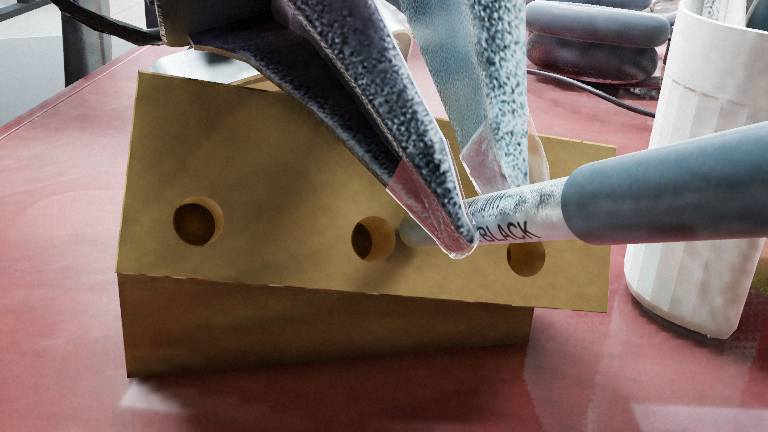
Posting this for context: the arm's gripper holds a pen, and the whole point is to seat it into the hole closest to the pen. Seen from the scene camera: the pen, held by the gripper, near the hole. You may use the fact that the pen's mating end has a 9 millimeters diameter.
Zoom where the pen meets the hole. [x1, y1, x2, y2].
[310, 120, 490, 300]
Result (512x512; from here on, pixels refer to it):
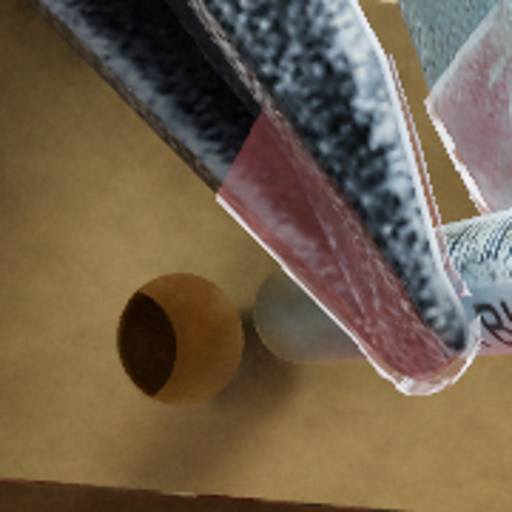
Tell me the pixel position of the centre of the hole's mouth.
(180, 339)
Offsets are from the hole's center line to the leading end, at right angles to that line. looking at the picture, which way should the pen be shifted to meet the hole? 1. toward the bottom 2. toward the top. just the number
1
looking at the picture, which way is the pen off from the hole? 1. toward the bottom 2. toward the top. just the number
2
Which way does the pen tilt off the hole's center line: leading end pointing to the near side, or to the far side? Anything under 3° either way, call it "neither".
neither
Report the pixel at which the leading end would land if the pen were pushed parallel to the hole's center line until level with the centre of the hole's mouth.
(290, 313)
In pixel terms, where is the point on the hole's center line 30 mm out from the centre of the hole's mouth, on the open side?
(309, 322)
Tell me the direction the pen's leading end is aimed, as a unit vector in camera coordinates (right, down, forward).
[-0.29, 0.06, 0.95]
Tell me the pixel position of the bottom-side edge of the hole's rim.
(190, 404)
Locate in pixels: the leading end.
(299, 312)
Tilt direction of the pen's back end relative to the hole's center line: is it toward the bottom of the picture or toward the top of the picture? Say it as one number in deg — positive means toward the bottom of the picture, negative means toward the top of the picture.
0
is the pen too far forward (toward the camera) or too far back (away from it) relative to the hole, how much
too far back, 10.0 mm
